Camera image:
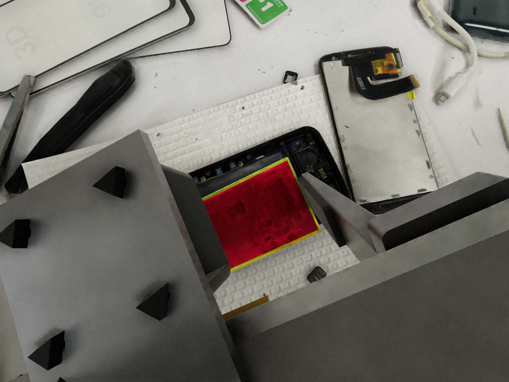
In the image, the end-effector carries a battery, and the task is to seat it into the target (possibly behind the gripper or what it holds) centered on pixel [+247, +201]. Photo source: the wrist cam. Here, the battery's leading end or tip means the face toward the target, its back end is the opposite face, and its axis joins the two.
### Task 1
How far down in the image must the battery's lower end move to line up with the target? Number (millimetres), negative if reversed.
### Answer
-14.6
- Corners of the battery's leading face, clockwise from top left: (169, 213), (287, 156), (320, 229), (210, 278)
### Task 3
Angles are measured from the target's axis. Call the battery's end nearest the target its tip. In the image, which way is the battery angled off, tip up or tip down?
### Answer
Tip up
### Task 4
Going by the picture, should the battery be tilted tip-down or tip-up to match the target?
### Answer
tip-down
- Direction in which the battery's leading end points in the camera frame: [-0.01, -0.26, 0.97]
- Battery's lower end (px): (246, 221)
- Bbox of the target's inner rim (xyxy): [135, 122, 356, 290]
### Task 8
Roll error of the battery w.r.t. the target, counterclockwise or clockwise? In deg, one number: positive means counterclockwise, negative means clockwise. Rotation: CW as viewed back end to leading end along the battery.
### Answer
3
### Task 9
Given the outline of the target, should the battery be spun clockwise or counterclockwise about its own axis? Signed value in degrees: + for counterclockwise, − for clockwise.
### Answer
-3
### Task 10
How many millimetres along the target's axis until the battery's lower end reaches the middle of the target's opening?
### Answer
Hard to tell when looking along the axis: about 17 to 35 mm. A look from the side would help.
